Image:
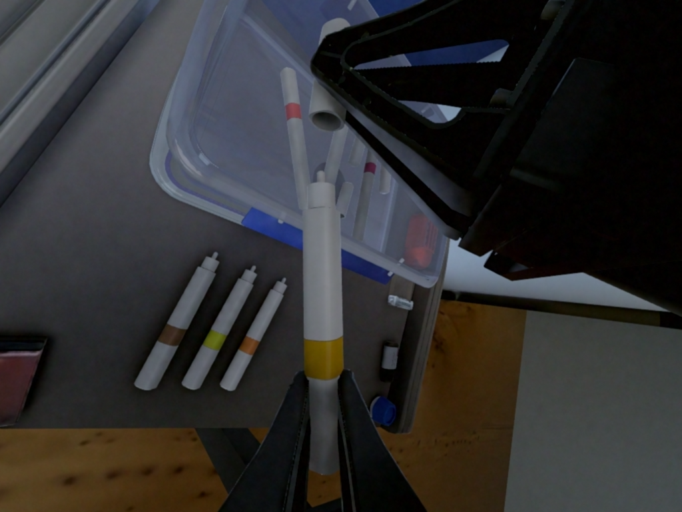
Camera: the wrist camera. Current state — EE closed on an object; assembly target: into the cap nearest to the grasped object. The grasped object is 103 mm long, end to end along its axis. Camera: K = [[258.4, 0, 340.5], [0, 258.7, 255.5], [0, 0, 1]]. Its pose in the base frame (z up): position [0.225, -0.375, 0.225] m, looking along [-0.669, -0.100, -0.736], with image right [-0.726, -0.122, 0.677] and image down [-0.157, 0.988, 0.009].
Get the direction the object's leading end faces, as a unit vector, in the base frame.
[0.12, -0.99, -0.08]
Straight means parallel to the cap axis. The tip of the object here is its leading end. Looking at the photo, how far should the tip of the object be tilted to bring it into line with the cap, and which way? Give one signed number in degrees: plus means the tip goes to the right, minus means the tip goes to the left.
8°
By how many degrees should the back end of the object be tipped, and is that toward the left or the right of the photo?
8°, toward the left.
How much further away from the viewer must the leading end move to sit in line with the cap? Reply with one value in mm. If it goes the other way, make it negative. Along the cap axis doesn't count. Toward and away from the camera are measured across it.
-0.7
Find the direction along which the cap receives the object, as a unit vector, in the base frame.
[0.00, -1.00, 0.00]
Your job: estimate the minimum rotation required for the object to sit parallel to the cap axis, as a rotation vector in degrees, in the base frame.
[-5, 0, -7]
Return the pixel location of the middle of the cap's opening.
(326, 121)
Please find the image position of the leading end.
(320, 170)
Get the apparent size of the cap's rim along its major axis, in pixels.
30
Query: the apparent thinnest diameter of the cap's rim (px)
18
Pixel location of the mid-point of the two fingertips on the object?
(323, 381)
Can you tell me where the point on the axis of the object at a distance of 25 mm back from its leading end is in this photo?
(321, 237)
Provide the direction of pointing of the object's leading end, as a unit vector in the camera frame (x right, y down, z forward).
[-0.02, -1.00, 0.08]
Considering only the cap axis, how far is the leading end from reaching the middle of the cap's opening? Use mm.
19.0 mm
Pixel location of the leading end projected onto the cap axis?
(319, 169)
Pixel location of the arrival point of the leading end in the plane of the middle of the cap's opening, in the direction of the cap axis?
(327, 122)
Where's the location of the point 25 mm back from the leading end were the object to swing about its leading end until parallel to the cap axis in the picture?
(311, 236)
